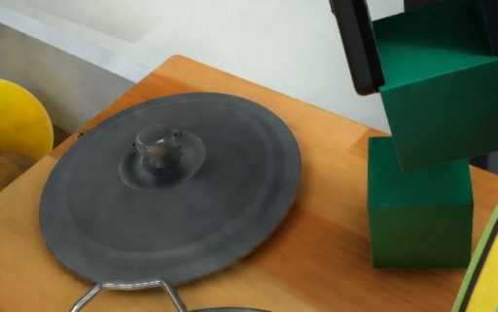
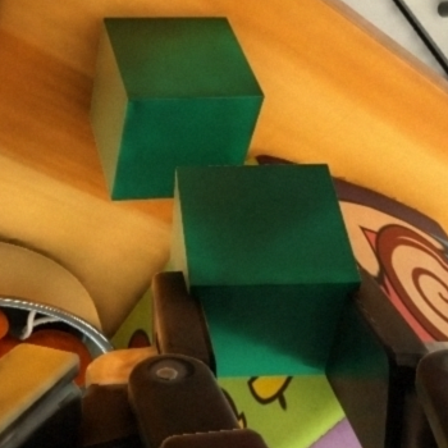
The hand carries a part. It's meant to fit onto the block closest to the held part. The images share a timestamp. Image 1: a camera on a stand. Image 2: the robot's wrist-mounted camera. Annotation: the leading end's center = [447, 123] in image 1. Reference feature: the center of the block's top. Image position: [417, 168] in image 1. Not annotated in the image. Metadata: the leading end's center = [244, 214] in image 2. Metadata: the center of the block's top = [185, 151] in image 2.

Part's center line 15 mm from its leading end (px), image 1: [439, 82]
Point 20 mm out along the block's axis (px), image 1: [416, 116]
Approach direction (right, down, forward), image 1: [0.17, 0.71, 0.68]
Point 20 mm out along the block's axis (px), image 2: [210, 218]
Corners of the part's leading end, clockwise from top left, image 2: [175, 165], [328, 162], [305, 258], [169, 262]
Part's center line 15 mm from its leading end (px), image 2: [255, 272]
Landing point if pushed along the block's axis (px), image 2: [220, 154]
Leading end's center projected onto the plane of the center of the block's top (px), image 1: [446, 170]

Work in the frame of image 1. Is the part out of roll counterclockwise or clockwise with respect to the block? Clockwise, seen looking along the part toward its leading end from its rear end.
Counterclockwise

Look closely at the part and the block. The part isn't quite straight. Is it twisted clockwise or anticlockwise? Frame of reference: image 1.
anticlockwise

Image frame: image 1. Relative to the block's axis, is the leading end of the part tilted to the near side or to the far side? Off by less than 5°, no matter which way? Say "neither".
neither

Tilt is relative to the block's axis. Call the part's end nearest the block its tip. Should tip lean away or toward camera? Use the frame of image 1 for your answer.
toward

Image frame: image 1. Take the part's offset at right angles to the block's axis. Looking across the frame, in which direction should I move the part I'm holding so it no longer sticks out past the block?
To the left.

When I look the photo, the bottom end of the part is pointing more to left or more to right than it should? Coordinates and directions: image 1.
right

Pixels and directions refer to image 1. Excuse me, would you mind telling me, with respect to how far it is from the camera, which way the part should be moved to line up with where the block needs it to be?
Farther from the camera

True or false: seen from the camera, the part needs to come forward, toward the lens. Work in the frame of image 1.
False

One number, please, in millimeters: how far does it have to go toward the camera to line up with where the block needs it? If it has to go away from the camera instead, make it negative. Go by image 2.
+5 mm

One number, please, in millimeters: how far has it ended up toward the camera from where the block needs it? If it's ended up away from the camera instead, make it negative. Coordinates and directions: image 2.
-5 mm
